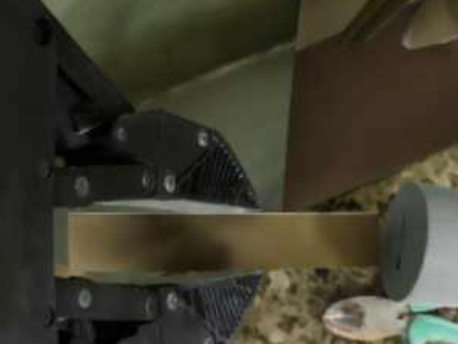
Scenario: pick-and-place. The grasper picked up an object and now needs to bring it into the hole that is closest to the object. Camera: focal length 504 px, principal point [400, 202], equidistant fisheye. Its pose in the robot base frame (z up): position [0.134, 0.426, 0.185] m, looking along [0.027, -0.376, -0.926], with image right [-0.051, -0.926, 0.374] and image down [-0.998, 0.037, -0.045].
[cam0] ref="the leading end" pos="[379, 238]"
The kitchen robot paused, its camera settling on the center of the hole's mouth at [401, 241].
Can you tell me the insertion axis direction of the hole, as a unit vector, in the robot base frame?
[-0.19, -0.98, 0.00]
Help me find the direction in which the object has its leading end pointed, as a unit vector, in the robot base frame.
[-0.04, -1.00, 0.00]
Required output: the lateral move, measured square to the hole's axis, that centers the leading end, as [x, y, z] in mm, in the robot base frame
[0.0, 0.0, 12.7]
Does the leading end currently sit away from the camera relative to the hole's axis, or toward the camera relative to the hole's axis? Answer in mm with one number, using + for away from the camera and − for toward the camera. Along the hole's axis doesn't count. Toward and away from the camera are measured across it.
+12.7
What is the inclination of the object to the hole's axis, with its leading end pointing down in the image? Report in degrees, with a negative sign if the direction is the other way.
-9.1
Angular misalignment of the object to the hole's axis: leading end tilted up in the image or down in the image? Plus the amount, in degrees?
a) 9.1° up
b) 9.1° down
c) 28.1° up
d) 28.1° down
a
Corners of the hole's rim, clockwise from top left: [403, 212], [406, 212], [398, 270], [396, 270]
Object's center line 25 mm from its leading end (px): [324, 240]
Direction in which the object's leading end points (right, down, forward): [0.93, 0.00, 0.37]
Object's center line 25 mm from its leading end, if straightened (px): [325, 231]
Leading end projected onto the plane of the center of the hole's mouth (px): [390, 240]
